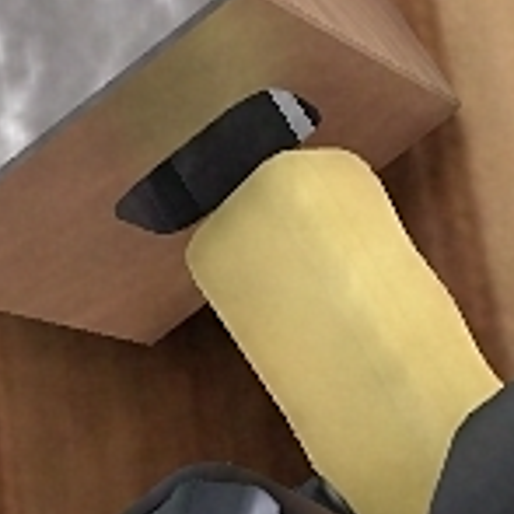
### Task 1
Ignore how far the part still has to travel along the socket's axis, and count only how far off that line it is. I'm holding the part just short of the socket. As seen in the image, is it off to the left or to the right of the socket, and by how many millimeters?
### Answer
To the right, 2 mm
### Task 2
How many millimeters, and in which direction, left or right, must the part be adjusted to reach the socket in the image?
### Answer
2 mm, left
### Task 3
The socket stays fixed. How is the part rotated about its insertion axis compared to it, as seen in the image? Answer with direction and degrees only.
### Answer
counterclockwise 20 degrees
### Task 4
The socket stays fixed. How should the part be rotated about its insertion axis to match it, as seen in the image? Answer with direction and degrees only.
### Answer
clockwise 20 degrees
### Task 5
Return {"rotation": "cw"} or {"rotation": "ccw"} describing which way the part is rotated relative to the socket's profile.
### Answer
{"rotation": "ccw"}
